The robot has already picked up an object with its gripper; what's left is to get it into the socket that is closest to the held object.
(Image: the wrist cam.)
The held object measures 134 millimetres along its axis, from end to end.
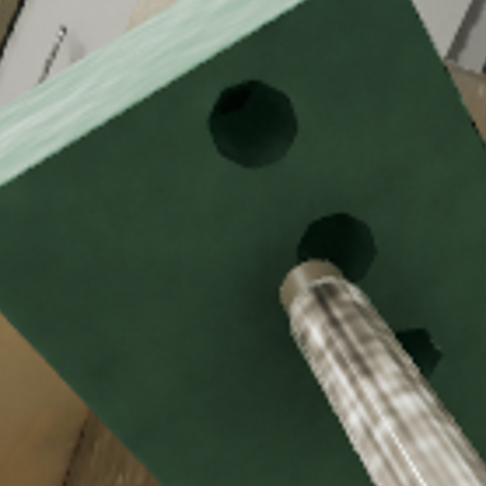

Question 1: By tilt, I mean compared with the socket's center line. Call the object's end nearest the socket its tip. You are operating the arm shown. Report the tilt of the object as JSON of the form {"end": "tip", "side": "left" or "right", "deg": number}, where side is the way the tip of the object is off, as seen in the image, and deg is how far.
{"end": "tip", "side": "left", "deg": 4}
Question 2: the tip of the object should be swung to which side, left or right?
right
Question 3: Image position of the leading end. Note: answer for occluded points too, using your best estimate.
[309, 284]
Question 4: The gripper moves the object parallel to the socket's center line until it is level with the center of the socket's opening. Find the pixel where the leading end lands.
[290, 255]
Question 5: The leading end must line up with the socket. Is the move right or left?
Right
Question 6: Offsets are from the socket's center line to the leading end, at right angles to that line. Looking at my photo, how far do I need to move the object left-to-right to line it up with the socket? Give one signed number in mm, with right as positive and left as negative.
+6.5 mm
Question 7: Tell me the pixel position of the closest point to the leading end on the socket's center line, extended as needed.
[358, 280]
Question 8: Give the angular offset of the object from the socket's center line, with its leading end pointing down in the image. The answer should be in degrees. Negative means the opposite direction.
-12
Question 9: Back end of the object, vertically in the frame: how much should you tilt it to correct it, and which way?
12°, up
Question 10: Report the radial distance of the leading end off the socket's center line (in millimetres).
6.6
